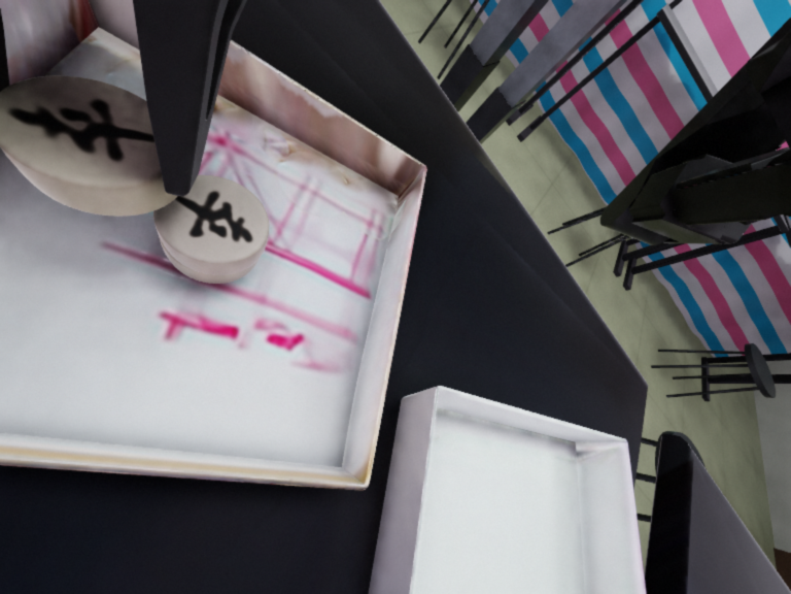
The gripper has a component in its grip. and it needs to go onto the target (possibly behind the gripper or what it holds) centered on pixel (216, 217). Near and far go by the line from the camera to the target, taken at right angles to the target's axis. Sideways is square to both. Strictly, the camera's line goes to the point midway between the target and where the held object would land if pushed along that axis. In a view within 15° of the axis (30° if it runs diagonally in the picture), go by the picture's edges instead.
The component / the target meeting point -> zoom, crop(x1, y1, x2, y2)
crop(10, 50, 450, 490)
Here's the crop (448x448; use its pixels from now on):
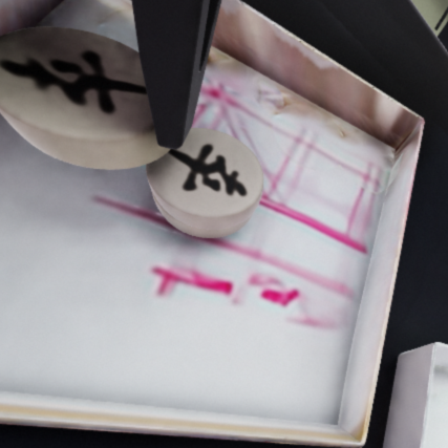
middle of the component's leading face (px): [105, 119]
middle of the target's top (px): [209, 170]
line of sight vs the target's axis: 29°
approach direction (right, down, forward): [-0.49, 0.26, 0.83]
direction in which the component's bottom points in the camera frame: [-0.48, 0.34, 0.81]
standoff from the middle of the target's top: 0.5 cm
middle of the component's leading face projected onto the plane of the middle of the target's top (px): [112, 132]
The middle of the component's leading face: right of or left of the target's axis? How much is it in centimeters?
1.7 cm left
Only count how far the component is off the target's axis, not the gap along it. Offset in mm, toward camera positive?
-12 mm
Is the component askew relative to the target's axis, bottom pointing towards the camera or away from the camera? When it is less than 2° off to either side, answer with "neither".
towards
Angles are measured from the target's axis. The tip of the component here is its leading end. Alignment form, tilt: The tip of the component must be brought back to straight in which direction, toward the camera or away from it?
The tip must be brought back 4° away from the camera.
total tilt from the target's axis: 5°
